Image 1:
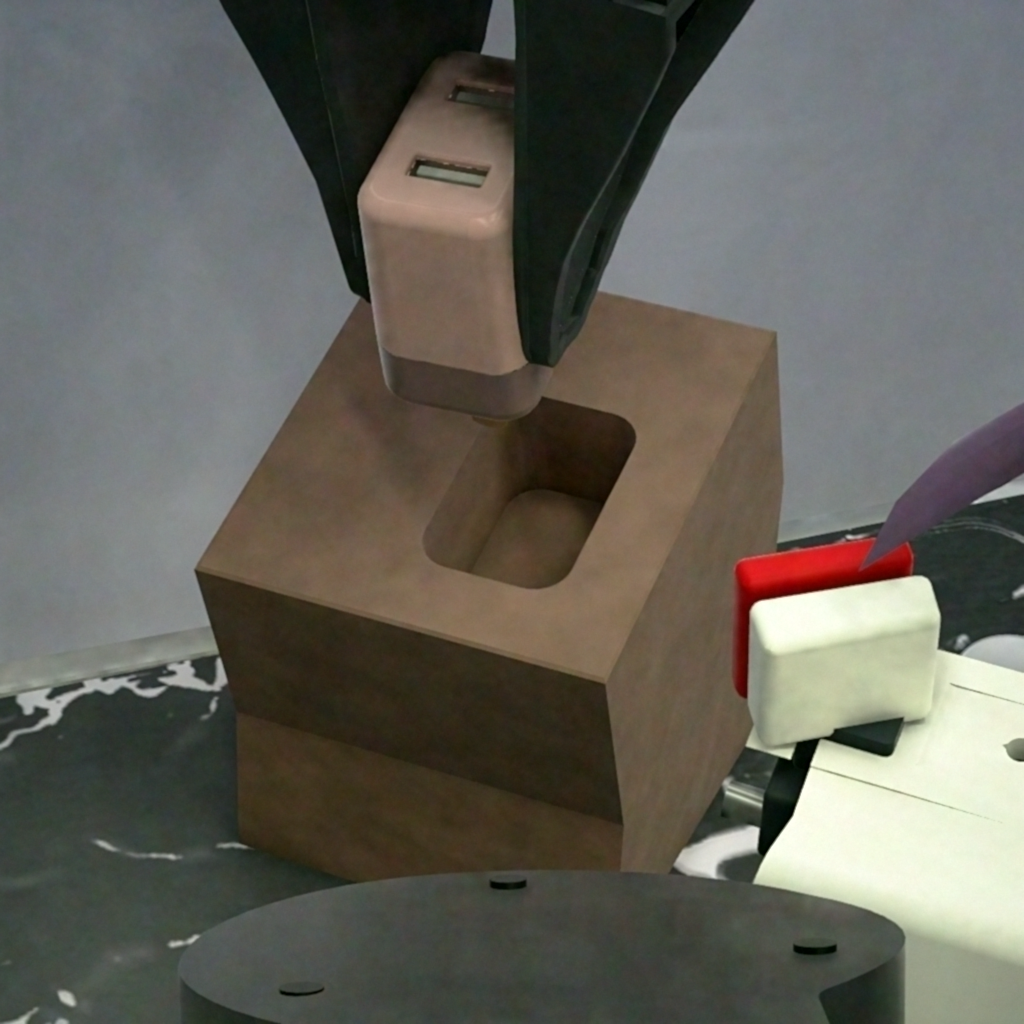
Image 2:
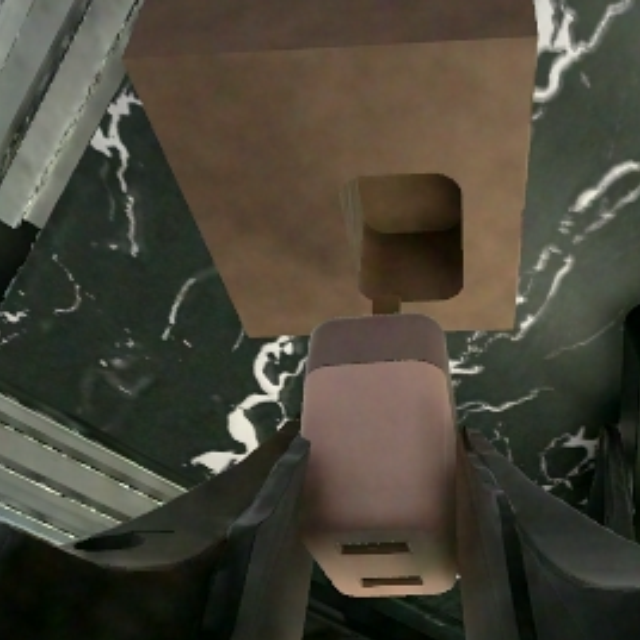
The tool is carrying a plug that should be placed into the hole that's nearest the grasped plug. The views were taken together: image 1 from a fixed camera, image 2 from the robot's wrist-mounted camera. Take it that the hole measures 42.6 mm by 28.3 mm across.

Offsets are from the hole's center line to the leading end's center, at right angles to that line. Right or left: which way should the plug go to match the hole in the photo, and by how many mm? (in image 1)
Right, 2 mm
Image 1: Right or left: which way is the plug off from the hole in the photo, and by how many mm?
Left, 2 mm
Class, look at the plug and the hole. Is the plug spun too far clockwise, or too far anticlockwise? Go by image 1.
anticlockwise
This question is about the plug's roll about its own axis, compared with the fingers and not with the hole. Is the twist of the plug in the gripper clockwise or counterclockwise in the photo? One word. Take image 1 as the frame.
counterclockwise
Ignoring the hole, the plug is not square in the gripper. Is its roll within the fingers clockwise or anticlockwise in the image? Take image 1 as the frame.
Anticlockwise
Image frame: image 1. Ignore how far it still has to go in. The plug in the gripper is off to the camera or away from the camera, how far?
Away from the camera, 2 mm.
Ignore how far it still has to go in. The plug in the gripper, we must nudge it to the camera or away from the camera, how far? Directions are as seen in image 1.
To the camera, 2 mm.
